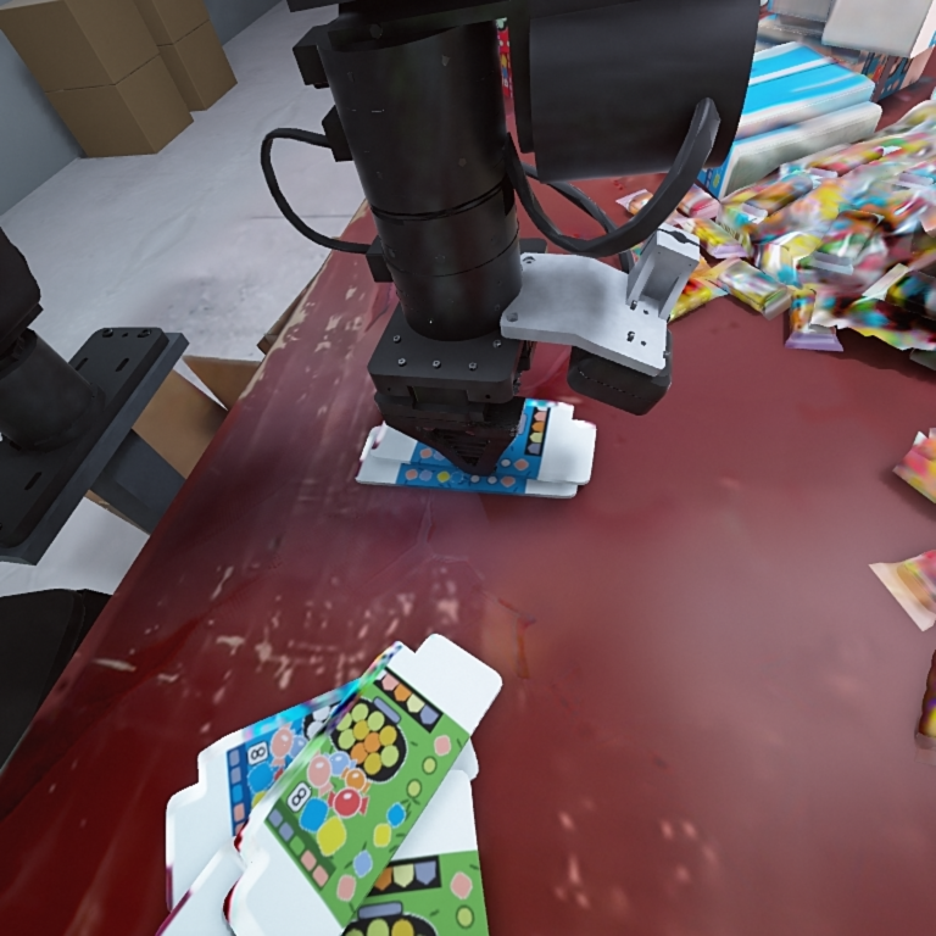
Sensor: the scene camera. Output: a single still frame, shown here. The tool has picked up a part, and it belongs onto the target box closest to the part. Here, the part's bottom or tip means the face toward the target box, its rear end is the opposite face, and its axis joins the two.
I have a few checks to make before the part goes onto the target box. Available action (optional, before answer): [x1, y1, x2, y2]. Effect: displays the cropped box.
[220, 210, 740, 730]
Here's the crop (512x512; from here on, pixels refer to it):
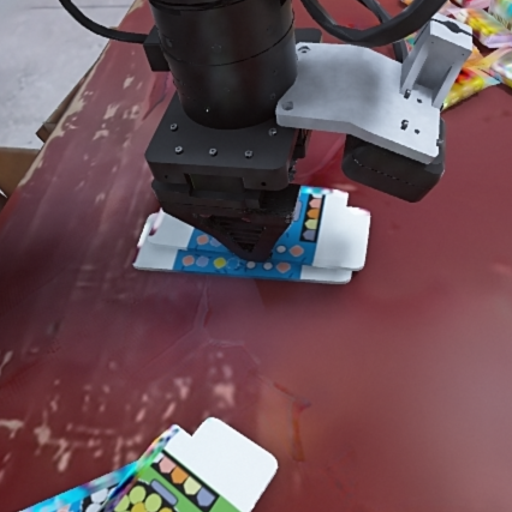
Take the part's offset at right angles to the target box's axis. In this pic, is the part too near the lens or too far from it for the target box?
Too far
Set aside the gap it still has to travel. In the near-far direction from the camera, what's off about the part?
It's too far from the camera.
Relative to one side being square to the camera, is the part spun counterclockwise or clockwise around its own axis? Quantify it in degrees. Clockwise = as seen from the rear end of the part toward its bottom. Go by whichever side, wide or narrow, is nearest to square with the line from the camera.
clockwise, 22.1°
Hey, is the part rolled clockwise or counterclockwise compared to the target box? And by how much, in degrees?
clockwise, 4.0°
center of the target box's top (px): (243,234)
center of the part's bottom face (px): (259,220)
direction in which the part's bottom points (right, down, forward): [0.15, 0.58, 0.80]
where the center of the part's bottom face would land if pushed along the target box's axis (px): (260,221)
